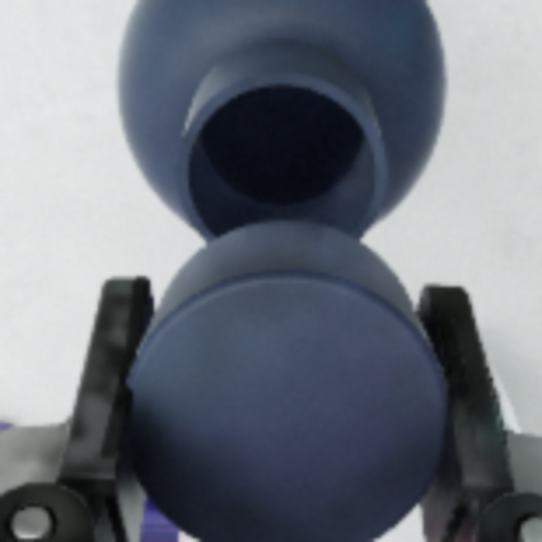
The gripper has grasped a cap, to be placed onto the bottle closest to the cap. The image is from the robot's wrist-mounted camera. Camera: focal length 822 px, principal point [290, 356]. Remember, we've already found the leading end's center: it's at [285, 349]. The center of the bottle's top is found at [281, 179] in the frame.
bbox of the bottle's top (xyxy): [175, 71, 388, 274]
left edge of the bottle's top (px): [175, 180]
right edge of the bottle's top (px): [388, 179]
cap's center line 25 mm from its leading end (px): [286, 420]
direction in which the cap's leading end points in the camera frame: [-0.01, -0.38, 0.92]
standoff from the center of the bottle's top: 25 mm
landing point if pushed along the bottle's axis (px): [285, 273]

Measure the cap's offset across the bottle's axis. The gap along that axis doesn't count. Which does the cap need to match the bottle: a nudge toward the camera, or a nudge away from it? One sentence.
It needs a nudge toward the camera.

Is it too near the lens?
No

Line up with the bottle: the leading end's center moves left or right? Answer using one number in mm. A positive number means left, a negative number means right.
1

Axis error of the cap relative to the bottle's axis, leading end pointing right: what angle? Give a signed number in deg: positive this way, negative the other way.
0

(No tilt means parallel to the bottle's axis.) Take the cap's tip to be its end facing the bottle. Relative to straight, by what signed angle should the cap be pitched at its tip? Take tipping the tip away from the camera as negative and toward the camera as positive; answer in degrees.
+12°

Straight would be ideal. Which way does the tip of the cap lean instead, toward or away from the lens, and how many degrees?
Away from the lens, 12°
